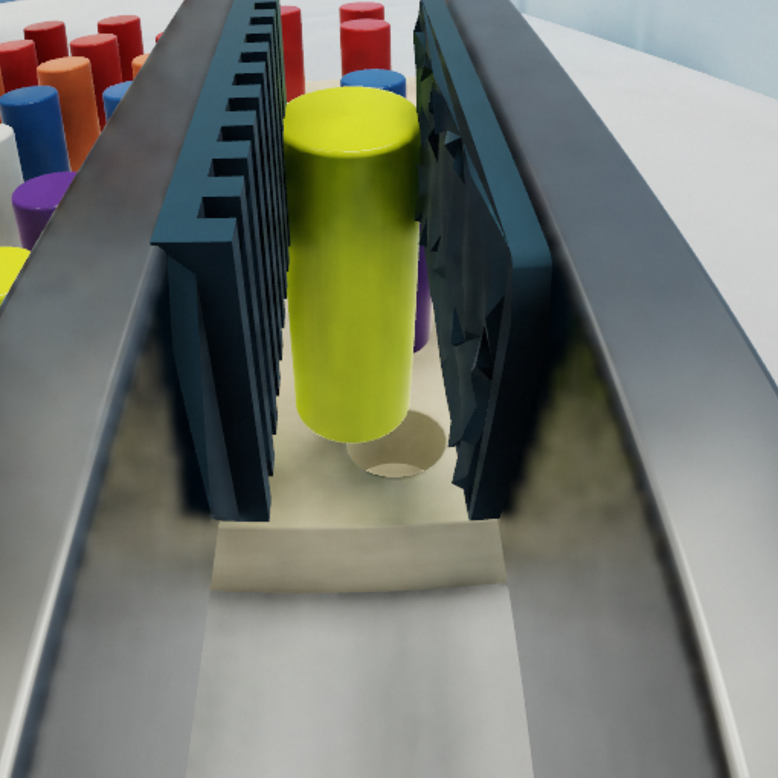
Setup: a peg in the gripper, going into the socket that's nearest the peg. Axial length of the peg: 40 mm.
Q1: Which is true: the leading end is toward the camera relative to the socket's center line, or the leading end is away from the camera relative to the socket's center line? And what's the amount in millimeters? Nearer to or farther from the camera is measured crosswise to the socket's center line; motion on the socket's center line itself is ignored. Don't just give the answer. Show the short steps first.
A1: Leading end at (352, 401), socket at (395, 440)
Gap along the axis ≈ 11.9 mm
Pushed straight in, it lands at (353, 466)
Its miss has a component of 25.9 px toward the camera
Scale that way ≈ 5.0 px/mm
Offset = 25.9 / 5.0 = 5.2 mm
Answer: toward, 5.2 mm
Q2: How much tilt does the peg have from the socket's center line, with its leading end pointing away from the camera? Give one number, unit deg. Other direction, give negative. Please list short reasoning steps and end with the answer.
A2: Leading end at (352, 401)
30 mm back along its center line: (350, 205)
If it were straight, that would be at (347, 187)
The difference has a component of 16.0 px toward the camera
At about 4.15 px/mm, that's 16.0 / 4.15 = 3.9 mm
Its top leans asin(3.9 / 30) = 7° that way, so its leading end points away from the camera
Answer: 7
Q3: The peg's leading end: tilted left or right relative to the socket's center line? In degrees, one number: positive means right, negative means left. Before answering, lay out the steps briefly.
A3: Leading end at (352, 401)
30 mm back along its center line: (350, 205)
If it were straight, that would be at (347, 187)
The difference has a component of 3.4 px right
At about 9.55 px/mm, that's 3.4 / 9.55 = 0.4 mm
Its top leans asin(0.4 / 30) = 1° that way, so its leading end points left
Answer: -1
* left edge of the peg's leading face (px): (295, 400)
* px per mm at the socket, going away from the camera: 4.8
